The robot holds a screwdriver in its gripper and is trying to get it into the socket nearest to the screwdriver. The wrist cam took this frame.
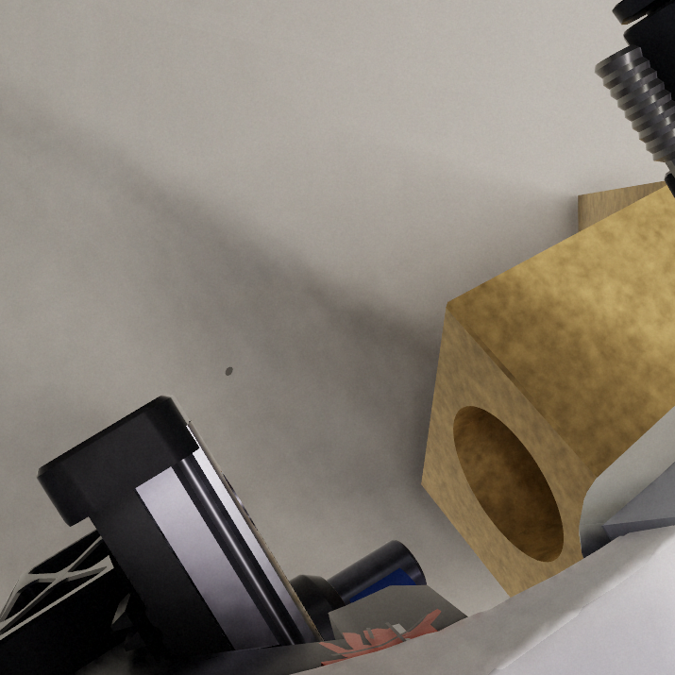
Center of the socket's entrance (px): (505, 484)
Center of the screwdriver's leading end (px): (409, 564)
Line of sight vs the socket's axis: 67°
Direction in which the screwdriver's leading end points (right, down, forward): [0.84, -0.48, 0.27]
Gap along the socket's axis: 21.8 mm
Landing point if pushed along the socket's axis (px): (512, 502)
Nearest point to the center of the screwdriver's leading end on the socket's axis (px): (401, 547)
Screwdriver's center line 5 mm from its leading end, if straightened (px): (384, 579)

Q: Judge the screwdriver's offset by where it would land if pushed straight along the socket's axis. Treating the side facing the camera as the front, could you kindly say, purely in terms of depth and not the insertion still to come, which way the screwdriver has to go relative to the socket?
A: Toward the front

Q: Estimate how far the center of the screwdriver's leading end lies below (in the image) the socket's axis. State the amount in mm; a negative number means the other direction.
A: 3.2

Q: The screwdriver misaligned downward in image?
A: Yes

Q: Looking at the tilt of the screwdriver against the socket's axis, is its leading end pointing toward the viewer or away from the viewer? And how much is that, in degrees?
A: Away, 1°

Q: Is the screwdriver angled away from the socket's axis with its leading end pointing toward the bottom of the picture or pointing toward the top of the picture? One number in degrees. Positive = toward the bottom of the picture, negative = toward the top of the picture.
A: -1
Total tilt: 1°
